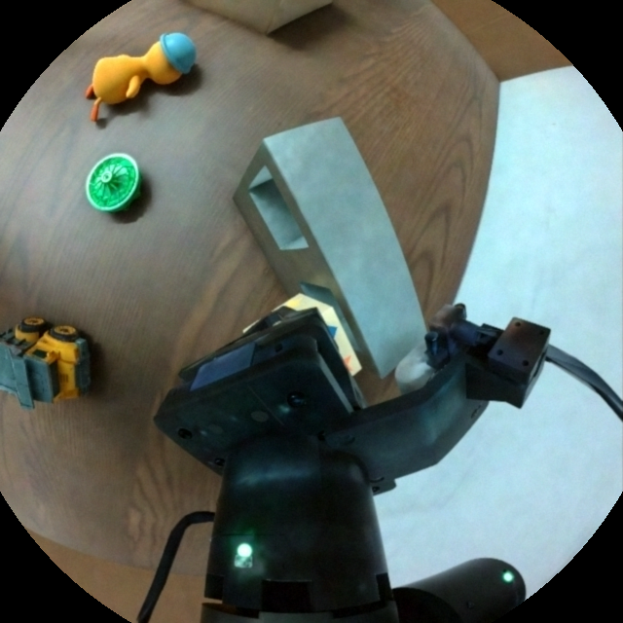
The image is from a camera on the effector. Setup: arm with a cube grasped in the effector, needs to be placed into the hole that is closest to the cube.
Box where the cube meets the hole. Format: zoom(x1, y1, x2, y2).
zoom(280, 250, 420, 390)
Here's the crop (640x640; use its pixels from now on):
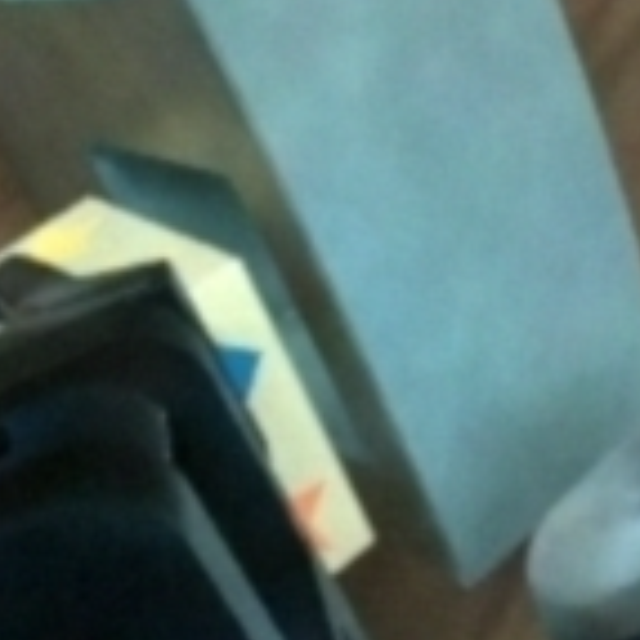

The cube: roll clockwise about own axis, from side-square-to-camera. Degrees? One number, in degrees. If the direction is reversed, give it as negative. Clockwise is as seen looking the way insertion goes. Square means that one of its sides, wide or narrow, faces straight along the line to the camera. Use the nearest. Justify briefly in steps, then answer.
Across its leading end, its midline runs from (156, 220) to (290, 478)
Square to the camera, that would run from (131, 224) to (324, 492)
So it's rolled about 30° clockwise
Final answer: 30

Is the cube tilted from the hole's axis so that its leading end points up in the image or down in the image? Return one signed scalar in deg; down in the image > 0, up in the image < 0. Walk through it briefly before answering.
Leading end at (228, 358)
10 mm back along its center line: (174, 396)
If it were straight, that would be at (175, 397)
The difference has a component of 1.0 px up in the image
At about 6.84 px/mm, that's 1.0 / 6.84 = 0.1 mm
Its back end leans asin(0.1 / 10) = 1° that way, so its leading end points down in the image
Final answer: 1

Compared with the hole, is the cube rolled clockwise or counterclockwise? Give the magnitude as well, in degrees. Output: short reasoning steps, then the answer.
Across its leading end, its midline runs from (156, 220) to (290, 478)
Matched to the hole, that would run from (155, 220) to (291, 478)
So it's rolled about 1° clockwise
Final answer: Clockwise, 1°

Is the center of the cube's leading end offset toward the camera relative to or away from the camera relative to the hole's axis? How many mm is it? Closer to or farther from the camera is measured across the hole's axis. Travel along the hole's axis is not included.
Can't tell exactly from this view: somewhere between 9.0 mm toward and 1.0 mm away. I'd look again from closer, or from another side.
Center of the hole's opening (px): (218, 295)
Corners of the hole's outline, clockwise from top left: (78, 138), (229, 174), (375, 473), (210, 377)
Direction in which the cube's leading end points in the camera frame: [0.80, -0.55, 0.23]
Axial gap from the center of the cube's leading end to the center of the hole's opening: 5.5 mm
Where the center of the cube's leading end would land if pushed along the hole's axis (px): (257, 337)
